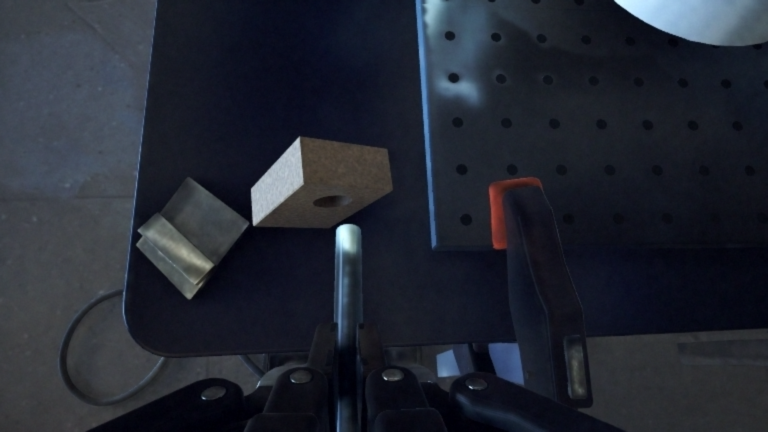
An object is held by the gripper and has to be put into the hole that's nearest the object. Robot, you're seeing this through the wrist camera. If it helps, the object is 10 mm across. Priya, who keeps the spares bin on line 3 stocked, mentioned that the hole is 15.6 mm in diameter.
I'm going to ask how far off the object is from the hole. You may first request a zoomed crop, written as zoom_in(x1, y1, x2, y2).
zoom_in(250, 160, 410, 320)
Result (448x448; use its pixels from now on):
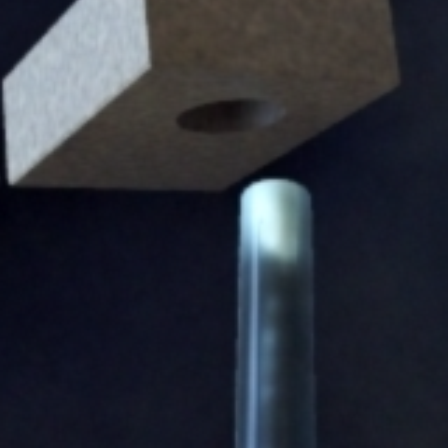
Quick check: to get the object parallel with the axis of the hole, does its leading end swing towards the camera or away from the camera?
towards
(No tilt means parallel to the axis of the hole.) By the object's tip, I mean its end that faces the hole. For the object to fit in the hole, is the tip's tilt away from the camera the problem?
Yes
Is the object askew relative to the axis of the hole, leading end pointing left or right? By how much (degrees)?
right, 5.5°
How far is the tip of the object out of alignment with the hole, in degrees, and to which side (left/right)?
5.5 degrees, right
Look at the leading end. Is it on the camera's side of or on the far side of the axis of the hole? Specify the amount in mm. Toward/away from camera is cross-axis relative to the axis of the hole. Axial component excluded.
far side, 2.3 mm
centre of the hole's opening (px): x=230, y=116
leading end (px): x=275, y=197
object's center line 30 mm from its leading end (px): x=275, y=388
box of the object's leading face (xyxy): [240, 177, 310, 216]
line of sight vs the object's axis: 55.3°
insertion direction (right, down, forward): [-0.13, -0.96, 0.26]
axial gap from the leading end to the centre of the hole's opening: 12.0 mm
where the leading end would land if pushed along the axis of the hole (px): x=267, y=118
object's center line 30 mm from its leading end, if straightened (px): x=299, y=409
